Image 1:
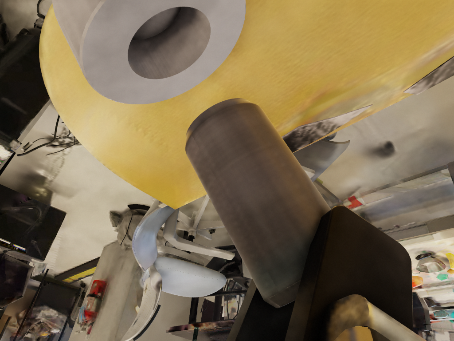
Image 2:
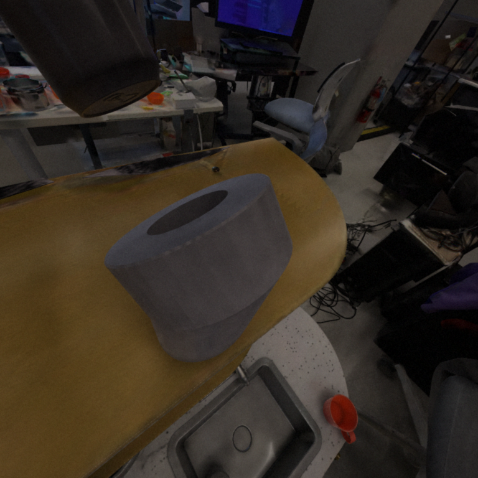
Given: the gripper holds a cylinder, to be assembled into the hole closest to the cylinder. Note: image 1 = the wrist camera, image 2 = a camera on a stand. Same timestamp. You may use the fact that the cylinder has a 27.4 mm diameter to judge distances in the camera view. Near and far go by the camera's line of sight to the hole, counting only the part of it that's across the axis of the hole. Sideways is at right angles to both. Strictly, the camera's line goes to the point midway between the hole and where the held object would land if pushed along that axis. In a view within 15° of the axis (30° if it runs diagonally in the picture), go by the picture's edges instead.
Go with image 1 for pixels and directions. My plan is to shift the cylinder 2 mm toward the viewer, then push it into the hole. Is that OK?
No. That move goes the wrong way. Tilt the cylinder's tail end 5° away from the viewer, pivoting on its leading end. Move the cylinder 2 mm away from the viewer. Then guide it straight in.
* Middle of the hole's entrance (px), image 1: x=171, y=46
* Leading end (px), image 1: x=219, y=125
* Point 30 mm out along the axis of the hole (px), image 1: x=211, y=112
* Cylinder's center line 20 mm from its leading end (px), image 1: x=250, y=176
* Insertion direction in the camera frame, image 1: [-0.49, -0.83, 0.28]
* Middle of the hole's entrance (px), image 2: x=187, y=210
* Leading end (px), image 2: x=122, y=99
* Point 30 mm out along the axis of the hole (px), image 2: x=138, y=123
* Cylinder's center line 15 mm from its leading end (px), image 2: x=83, y=32
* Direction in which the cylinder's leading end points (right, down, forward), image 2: [0.38, 0.78, 0.50]
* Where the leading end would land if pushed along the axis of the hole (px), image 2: x=186, y=212
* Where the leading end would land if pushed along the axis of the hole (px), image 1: x=169, y=42
